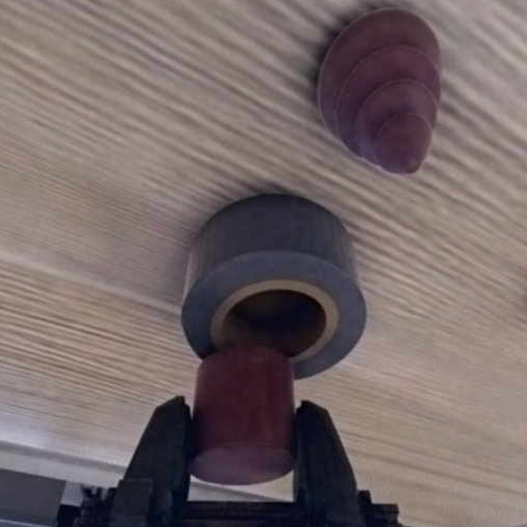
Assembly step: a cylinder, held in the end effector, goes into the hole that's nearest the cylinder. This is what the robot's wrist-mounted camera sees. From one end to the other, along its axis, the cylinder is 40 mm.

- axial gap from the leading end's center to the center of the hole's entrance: 8.2 mm
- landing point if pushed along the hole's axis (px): [244, 358]
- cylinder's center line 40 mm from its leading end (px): [241, 467]

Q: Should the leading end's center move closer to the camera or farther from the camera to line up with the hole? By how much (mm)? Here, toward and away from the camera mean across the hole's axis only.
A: closer, 17.9 mm
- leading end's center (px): [244, 374]

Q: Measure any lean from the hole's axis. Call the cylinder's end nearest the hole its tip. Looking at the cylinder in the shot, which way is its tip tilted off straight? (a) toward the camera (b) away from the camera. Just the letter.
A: a
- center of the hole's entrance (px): [272, 328]
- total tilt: 4°
